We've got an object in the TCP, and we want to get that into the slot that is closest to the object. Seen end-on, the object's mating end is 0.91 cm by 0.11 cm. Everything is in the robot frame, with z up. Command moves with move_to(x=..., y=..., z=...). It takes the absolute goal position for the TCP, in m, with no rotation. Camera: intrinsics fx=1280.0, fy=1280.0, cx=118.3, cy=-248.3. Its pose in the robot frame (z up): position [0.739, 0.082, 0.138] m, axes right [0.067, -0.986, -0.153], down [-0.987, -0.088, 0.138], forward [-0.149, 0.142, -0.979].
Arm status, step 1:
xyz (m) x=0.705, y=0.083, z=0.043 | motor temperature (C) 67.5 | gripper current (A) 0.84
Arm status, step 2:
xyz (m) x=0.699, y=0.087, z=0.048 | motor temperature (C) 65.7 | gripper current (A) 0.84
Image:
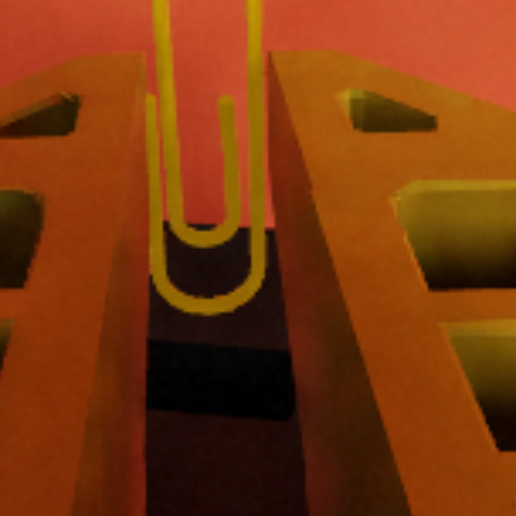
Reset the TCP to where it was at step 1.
move_to(x=0.705, y=0.083, z=0.043)
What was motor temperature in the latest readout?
65.7 C
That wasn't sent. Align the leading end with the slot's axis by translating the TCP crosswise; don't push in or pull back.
move_to(x=0.700, y=0.087, z=0.046)
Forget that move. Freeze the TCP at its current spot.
move_to(x=0.699, y=0.087, z=0.048)
